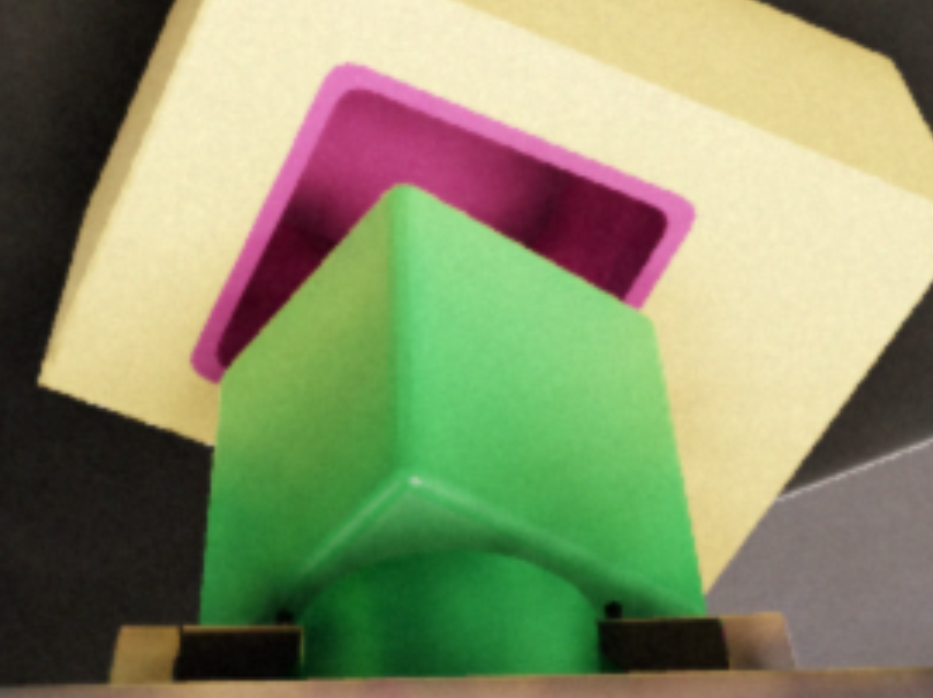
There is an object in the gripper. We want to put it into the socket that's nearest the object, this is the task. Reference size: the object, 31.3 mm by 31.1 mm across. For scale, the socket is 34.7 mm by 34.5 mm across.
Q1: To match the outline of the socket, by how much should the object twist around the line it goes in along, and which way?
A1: Anticlockwise, 10.9°.
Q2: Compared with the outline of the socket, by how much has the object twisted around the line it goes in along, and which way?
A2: Clockwise, 10.9°.
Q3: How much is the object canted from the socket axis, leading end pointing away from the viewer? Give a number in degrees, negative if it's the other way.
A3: -8.5
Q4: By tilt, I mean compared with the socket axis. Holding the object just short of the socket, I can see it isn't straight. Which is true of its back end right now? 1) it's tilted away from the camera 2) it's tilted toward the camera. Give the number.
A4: 1
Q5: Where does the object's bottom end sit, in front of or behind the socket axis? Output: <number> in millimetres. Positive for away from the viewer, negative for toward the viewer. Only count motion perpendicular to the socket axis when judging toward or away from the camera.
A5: 2.9
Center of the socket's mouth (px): (436, 290)
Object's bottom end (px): (435, 348)
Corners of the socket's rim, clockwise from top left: (346, 80), (677, 214), (514, 474), (208, 362)
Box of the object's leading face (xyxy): [213, 170, 664, 501]
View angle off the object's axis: 43.2°
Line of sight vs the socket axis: 32.9°
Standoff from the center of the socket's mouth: 5.8 mm
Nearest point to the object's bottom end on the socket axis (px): (437, 324)
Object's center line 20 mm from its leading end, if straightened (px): (440, 479)
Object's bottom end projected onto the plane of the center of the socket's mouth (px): (434, 315)
